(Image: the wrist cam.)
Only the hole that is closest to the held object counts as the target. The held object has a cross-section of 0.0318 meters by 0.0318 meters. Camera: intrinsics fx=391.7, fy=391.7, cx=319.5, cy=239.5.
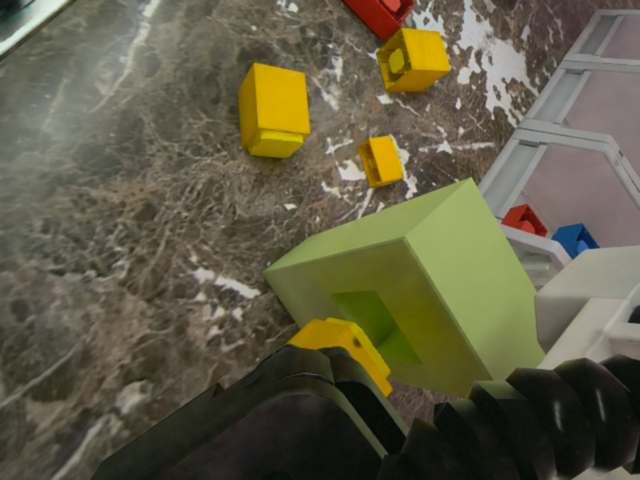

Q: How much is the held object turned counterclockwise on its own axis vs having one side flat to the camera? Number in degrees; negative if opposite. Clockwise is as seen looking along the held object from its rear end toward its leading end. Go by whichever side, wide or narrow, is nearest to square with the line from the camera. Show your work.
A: Across its leading end, its midline runs from [340, 319] to [375, 367]
Square to the camera, that would run from [335, 320] to [381, 367]
So it's rolled about 28° clockwise
Answer: -28
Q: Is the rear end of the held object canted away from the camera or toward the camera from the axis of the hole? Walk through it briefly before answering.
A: If it were straight, the held object would be seen about 67° from end-on
It's seen about 72° from end-on
Its rear end leans 72 - 67 = 5° away from the camera, so its leading end points toward the camera
Answer: Away
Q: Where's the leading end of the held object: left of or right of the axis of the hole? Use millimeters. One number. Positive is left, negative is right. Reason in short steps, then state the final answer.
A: Leading end at [358, 343], hole at [372, 326]
Gap along the axis ≈ 9.9 mm
Pushed straight in, it lands at [373, 328]
Its miss has a component of 2.0 px right
Scale that way ≈ 2.4 px/mm
Offset = 2.0 / 2.4 = 0.8 mm
Answer: -0.8
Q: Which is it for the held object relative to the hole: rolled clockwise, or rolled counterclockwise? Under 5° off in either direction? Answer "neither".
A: neither
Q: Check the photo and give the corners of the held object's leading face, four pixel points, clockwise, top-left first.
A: [326, 316], [357, 322], [394, 374], [358, 361]
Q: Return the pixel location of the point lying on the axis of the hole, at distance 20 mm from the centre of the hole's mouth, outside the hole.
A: [340, 358]
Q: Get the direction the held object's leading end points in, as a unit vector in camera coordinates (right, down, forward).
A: [0.71, -0.58, 0.40]
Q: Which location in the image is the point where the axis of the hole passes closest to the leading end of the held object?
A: [357, 341]
